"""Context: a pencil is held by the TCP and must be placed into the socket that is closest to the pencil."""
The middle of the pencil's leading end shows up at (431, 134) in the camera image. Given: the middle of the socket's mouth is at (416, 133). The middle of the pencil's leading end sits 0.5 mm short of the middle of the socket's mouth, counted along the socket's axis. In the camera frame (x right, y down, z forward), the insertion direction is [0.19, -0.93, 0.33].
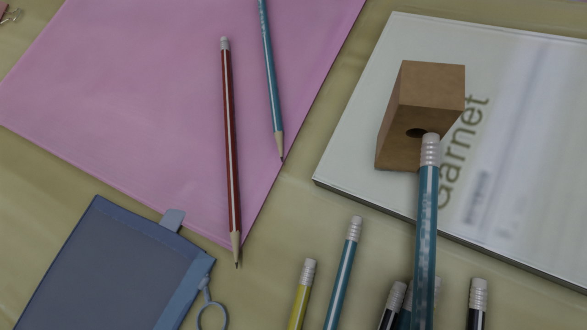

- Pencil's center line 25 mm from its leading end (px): (428, 191)
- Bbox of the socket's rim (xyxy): [405, 128, 428, 138]
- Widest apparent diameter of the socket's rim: 23 px
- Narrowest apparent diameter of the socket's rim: 10 px
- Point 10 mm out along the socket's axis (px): (415, 154)
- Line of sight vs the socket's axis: 63 degrees
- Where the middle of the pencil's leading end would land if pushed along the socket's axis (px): (431, 133)
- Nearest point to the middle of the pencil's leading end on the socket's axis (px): (416, 134)
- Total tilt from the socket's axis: 0 degrees
